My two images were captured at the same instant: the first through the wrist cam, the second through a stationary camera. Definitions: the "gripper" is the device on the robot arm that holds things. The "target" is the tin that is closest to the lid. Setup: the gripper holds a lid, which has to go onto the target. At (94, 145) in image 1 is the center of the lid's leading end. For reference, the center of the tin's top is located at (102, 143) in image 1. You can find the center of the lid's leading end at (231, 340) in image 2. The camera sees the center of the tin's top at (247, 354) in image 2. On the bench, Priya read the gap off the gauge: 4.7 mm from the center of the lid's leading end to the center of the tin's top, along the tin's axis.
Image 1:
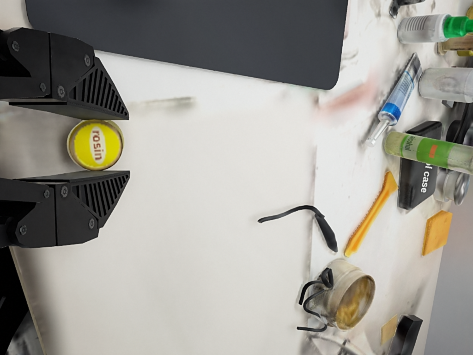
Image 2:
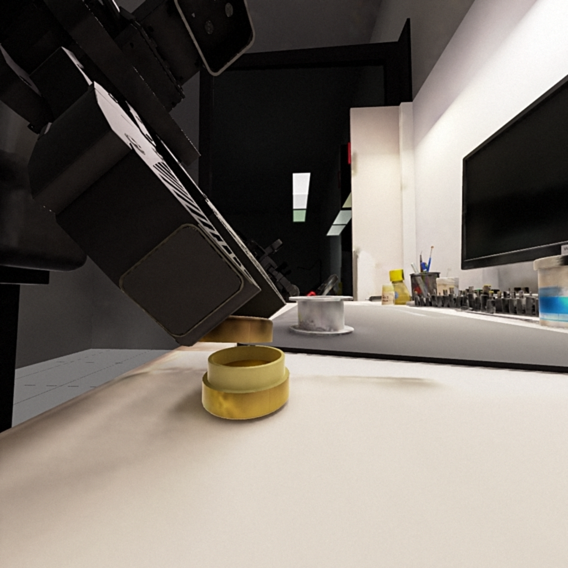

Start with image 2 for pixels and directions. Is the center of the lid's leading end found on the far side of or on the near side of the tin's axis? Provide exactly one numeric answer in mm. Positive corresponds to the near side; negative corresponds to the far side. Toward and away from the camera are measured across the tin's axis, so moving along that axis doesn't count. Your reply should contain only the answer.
-2.0
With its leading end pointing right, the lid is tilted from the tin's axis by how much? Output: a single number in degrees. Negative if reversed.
-4
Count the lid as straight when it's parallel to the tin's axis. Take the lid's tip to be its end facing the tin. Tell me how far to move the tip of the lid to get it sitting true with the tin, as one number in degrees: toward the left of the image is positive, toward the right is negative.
-4°
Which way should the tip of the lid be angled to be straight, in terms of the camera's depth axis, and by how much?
Away from the camera, 10°
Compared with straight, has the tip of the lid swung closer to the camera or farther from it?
closer
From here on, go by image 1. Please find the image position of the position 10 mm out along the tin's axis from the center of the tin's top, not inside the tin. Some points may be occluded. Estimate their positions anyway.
(107, 145)
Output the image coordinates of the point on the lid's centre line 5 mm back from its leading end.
(96, 145)
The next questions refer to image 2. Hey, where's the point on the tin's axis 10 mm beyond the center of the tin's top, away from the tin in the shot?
(247, 326)
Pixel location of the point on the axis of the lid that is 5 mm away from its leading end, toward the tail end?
(232, 326)
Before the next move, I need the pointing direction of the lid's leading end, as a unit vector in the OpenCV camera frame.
[-0.02, 0.97, -0.23]
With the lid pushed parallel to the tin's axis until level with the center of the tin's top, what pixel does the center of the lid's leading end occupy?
(230, 353)
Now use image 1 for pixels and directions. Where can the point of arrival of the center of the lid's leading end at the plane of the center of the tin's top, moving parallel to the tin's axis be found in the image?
(92, 144)
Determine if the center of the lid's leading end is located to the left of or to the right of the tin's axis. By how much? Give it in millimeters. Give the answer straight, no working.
left, 6.2 mm
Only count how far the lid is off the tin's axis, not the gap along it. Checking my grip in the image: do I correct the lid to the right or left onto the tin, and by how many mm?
Right, 6.2 mm
